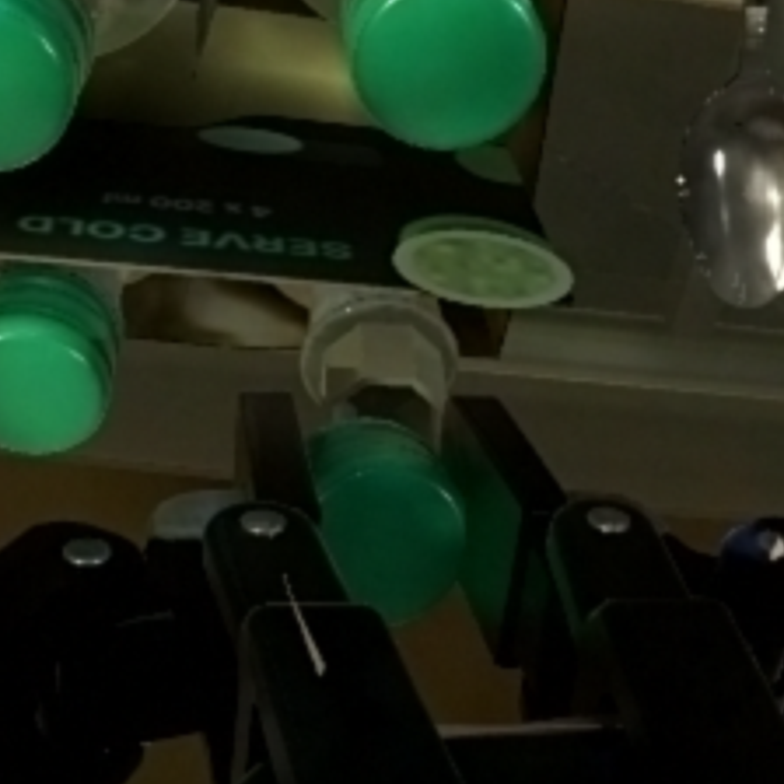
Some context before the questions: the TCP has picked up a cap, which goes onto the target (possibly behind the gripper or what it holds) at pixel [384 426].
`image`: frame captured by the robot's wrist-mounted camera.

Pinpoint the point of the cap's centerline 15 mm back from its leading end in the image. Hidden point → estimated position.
x=377, y=543
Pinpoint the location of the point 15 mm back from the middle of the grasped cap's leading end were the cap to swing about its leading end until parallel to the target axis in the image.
x=362, y=577
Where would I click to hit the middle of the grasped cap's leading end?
x=358, y=499
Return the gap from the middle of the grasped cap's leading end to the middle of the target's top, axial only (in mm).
16 mm
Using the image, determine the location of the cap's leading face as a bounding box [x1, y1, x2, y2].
[270, 416, 444, 578]
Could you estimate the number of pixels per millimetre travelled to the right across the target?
6.5
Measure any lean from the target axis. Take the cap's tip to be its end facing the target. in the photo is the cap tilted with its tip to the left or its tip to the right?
left
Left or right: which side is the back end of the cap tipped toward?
Right
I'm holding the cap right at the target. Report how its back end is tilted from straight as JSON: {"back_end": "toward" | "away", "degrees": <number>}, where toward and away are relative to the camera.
{"back_end": "toward", "degrees": 20.8}
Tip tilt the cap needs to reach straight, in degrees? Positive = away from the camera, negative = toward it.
-20.8°
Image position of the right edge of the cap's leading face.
x=444, y=488
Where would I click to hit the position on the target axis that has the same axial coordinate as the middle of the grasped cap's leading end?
x=389, y=498
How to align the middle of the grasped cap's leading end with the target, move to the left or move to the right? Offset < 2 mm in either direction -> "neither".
Right
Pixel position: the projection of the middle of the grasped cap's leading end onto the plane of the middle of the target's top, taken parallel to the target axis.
x=355, y=427
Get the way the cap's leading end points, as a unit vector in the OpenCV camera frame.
[-0.02, -0.24, 0.97]
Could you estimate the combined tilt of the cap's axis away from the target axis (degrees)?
22.5°
